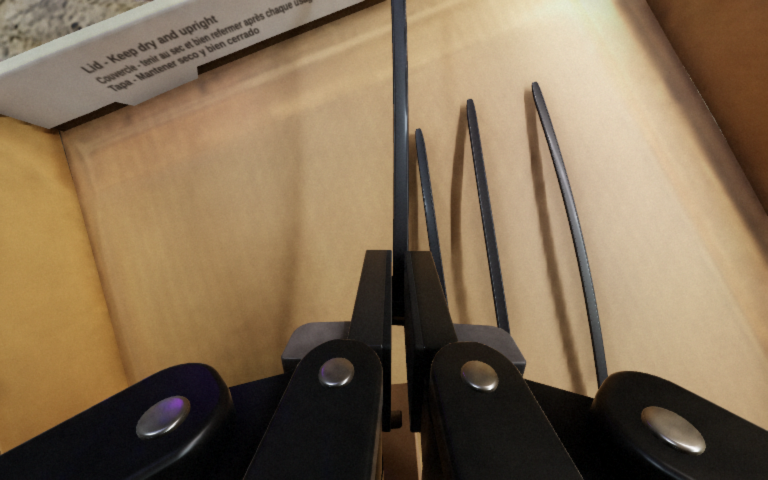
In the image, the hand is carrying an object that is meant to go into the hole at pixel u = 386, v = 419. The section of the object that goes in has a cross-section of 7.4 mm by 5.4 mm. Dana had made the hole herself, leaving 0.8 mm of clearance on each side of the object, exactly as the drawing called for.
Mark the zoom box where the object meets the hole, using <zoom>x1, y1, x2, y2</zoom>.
<zoom>300, 150, 620, 470</zoom>
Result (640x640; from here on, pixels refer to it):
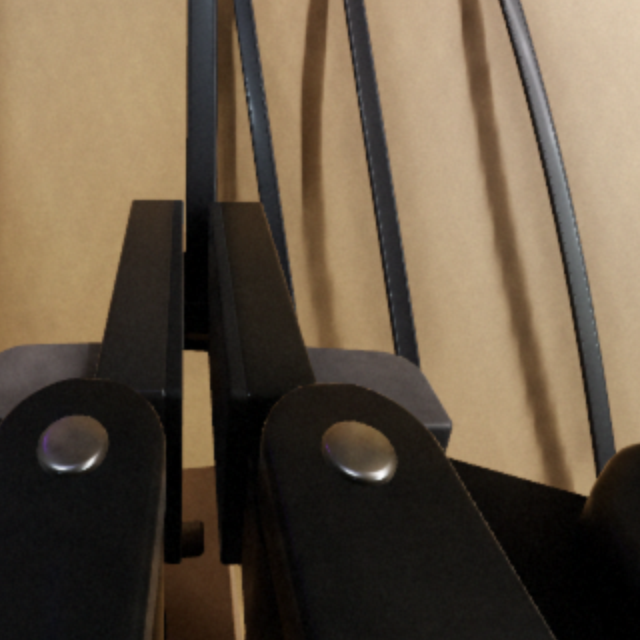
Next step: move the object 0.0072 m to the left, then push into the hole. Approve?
No. Tilt the object's rear end 6.2° to the left and 8.3° nearer to the camera, pivoting on its leading end. Roll it 10.2° anticlockwise, as seen from its rear end. Then make that move, and guide it straight in.
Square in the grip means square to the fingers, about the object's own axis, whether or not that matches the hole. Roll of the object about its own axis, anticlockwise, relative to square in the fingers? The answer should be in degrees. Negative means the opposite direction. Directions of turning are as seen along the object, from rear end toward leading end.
-11.7
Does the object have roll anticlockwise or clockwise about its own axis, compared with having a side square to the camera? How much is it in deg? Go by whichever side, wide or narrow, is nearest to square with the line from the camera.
clockwise, 10.4°
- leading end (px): (198, 348)
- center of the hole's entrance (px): (173, 539)
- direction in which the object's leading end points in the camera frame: [0.02, 1.00, -0.04]
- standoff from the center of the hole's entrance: 0.0289 m
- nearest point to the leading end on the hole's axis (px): (149, 356)
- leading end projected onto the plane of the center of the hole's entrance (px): (221, 531)
